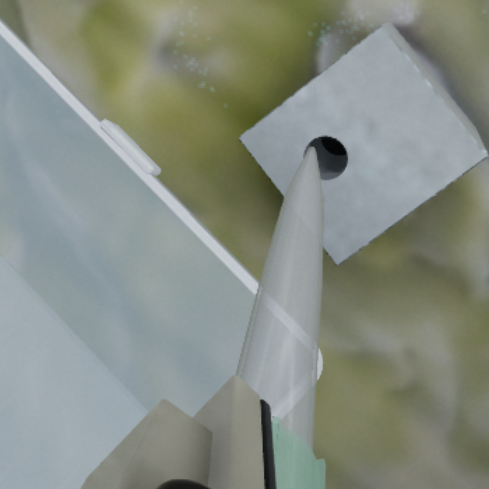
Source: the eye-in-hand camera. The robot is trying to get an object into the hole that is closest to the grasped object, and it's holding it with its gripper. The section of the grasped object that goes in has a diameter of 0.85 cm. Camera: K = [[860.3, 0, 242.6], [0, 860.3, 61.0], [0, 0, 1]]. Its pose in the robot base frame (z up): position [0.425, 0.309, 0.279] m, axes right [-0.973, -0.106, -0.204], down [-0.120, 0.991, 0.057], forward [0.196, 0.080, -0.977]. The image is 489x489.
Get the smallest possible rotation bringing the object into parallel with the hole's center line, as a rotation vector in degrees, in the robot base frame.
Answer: [7, 5, 0]
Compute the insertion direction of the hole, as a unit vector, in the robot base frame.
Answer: [0.00, 0.00, -1.00]
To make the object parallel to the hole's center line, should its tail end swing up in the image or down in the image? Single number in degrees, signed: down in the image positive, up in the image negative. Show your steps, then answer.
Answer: Leading end at (311, 150)
50 mm back along its center line: (300, 222)
If it were straight, that would be at (280, 190)
The difference has a component of 32.0 px down in the image
At about 4.96 px/mm, that's 32.0 / 4.96 = 6.5 mm
Its tail end leans asin(6.5 / 50) = 7° that way, so its leading end points up in the image
Answer: -7
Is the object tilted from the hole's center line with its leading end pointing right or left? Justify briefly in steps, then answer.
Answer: Leading end at (311, 150)
50 mm back along its center line: (300, 222)
If it were straight, that would be at (280, 190)
The difference has a component of 20.2 px right
At about 4.97 px/mm, that's 20.2 / 4.97 = 4.1 mm
Its tail end leans asin(4.1 / 50) = 5° that way, so its leading end points left
Answer: left
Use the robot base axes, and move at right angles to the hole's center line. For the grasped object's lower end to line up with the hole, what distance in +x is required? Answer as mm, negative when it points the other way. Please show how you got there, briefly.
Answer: Move right ≈ 2.9 mm, along [-0.99, -0.11, 0.00]
Move down in the image ≈ 2.8 mm, along [-0.11, 0.99, 0.00]
x: 2.9 × -0.99 + 2.8 × -0.11 = -3.2 mm
Answer: -3.2
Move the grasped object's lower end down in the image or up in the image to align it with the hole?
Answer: down
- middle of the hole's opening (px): (325, 158)
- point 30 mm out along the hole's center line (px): (311, 180)
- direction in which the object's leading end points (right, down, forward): [0.12, -0.19, 0.97]
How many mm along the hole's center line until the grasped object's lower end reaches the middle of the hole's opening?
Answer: Can't tell exactly when looking along the axis: roughly 0 to 21 mm. A look from the side would settle it.
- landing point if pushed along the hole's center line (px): (314, 147)
